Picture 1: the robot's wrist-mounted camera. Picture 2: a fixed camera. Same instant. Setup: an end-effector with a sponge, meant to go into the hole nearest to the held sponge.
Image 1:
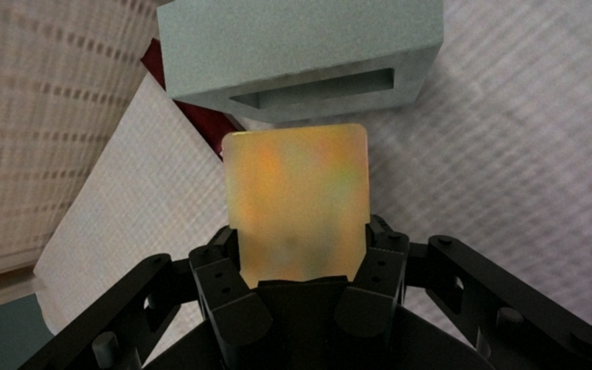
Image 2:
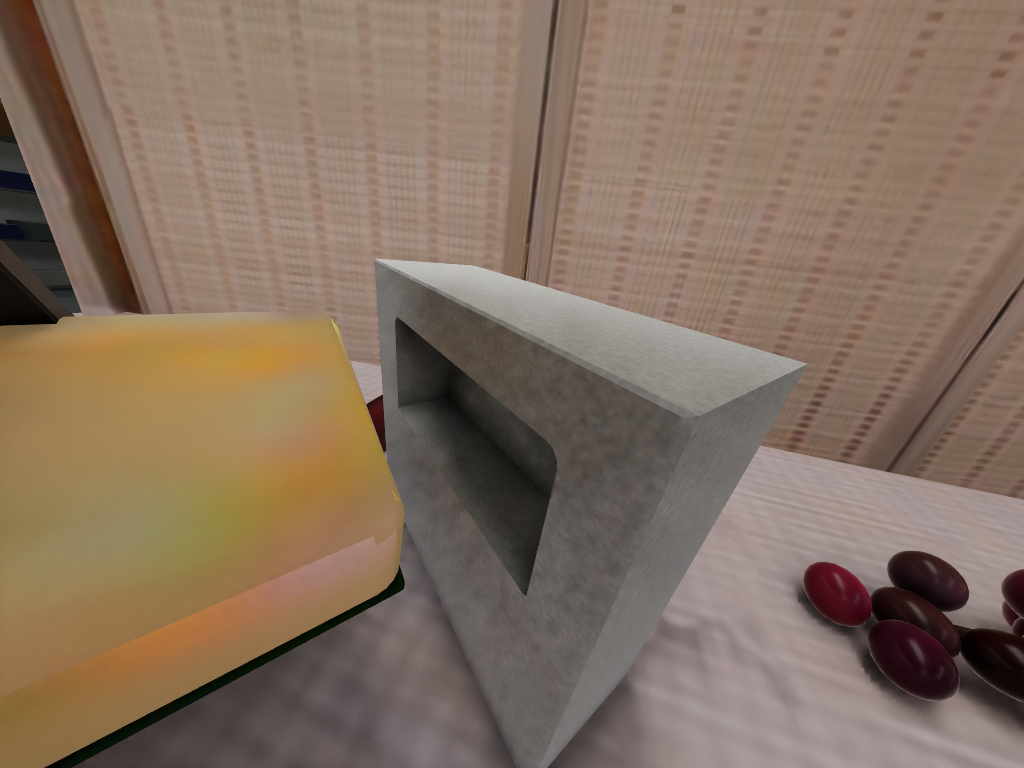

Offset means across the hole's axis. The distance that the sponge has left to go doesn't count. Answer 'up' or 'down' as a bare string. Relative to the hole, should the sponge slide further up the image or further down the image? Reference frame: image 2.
down
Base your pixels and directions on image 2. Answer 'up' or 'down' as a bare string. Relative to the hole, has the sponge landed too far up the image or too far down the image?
up
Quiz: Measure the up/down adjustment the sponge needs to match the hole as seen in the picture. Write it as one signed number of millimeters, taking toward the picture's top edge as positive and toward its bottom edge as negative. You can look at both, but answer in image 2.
-2.8 mm
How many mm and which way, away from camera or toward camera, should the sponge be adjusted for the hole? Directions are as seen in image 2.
13.6 mm toward the camera.
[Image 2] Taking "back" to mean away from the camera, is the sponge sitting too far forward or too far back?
too far back
